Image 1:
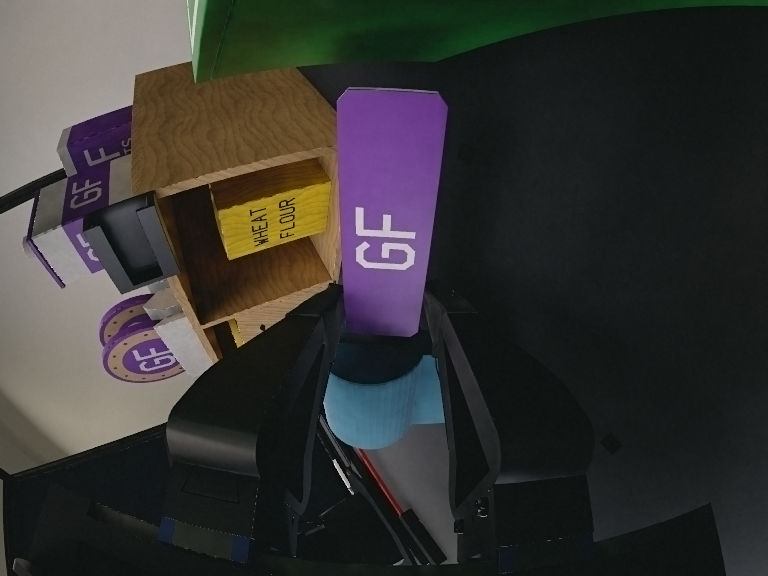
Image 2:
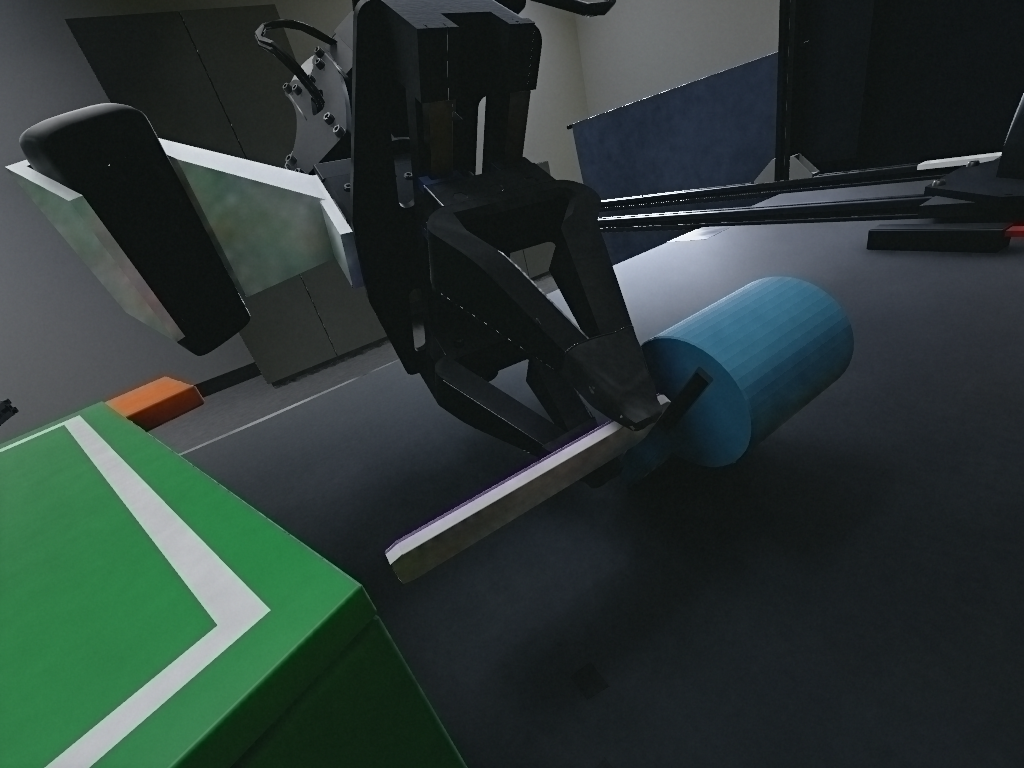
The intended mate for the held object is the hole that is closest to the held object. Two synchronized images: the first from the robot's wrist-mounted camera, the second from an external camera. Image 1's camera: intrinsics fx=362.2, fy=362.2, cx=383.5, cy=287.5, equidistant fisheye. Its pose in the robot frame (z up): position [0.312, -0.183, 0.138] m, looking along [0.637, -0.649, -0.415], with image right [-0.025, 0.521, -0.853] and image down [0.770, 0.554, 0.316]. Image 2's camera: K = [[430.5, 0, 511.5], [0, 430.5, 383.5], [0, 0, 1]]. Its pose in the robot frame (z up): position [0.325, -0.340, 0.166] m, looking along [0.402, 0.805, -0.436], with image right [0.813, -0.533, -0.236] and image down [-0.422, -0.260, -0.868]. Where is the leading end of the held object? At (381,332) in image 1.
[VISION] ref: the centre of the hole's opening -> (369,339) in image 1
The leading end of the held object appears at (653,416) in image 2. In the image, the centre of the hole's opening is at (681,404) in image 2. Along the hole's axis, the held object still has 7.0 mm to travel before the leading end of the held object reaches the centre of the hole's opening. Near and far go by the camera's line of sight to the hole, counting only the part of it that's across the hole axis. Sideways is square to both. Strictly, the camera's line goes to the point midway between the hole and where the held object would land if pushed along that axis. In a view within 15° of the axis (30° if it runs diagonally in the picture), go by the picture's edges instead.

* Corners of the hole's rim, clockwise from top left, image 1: (335,332), (404,336), (404,345), (333,341)
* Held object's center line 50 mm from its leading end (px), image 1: (387,212)
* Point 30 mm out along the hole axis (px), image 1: (368,277)
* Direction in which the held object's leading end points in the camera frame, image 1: [-0.04, 0.74, 0.67]
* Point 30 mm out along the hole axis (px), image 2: (609,452)
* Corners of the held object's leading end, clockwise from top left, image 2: (664,391), (673,400), (644,439), (637,430)
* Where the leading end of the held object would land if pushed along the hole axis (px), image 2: (669,406)
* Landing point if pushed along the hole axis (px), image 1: (381,344)

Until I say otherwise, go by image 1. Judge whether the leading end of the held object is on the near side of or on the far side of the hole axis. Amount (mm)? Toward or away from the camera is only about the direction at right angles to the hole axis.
Near side, 2.8 mm

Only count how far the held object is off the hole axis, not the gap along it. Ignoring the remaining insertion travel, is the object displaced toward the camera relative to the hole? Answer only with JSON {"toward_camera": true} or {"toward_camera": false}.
{"toward_camera": true}

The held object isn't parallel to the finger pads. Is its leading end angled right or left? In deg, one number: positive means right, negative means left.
-1.7

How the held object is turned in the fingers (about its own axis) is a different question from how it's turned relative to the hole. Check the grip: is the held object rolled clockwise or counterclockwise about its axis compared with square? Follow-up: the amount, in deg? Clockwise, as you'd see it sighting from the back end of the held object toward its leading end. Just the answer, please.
Clockwise, 1.0 degrees

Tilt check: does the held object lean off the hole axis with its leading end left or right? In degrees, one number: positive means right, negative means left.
-0.6

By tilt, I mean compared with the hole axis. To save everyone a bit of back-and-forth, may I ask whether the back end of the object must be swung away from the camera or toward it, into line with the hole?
Away

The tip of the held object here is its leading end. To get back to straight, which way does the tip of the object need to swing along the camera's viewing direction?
Toward the camera
